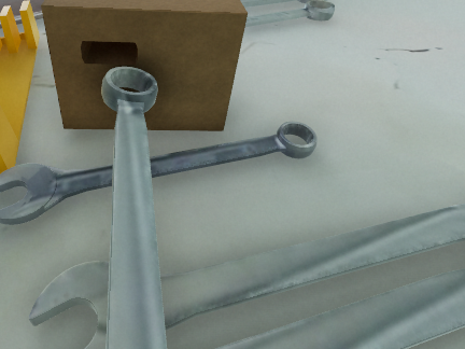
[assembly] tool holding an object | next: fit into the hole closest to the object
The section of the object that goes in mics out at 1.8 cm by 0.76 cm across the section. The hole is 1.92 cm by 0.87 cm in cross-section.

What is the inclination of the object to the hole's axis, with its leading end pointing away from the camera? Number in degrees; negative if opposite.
2
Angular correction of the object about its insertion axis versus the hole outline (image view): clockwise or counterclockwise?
counterclockwise
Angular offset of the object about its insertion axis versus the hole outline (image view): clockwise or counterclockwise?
clockwise
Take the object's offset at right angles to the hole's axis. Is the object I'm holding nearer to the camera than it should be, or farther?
It's farther than it should be.
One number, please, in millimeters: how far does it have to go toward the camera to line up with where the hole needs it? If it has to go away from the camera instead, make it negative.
+5.5 mm
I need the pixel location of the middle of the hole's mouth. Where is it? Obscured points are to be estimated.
(109, 53)
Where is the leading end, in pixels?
(129, 75)
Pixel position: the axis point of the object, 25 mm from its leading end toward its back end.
(130, 120)
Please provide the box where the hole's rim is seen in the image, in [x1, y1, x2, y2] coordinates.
[79, 40, 137, 65]
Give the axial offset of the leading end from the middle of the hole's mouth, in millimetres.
3.0
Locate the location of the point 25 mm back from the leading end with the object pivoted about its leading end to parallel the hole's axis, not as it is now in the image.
(124, 122)
